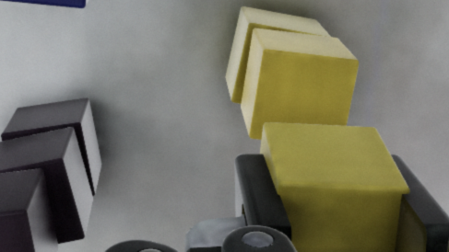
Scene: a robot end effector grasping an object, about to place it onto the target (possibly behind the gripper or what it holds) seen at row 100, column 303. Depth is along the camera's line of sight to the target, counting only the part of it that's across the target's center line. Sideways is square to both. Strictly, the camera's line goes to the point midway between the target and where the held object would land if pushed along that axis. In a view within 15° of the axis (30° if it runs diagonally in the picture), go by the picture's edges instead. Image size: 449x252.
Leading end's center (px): (312, 171)
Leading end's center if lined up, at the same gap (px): (325, 140)
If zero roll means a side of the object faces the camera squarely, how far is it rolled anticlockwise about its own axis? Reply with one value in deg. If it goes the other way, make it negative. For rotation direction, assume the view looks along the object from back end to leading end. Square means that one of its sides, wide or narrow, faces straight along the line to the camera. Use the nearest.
-23
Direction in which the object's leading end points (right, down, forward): [0.02, -0.39, 0.92]
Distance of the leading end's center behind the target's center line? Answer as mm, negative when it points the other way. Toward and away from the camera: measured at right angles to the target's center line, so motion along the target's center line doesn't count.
5.7
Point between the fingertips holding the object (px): (314, 192)
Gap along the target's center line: 28.1 mm
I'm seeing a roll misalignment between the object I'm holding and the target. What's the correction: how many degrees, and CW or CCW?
4° CW
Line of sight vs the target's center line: 21°
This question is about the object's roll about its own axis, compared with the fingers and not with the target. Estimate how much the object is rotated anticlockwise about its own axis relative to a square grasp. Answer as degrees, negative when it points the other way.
-3
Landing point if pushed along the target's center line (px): (292, 128)
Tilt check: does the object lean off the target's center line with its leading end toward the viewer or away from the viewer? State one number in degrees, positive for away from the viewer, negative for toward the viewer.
-7
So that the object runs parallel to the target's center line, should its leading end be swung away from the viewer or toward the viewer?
Away
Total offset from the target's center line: 8.2 mm
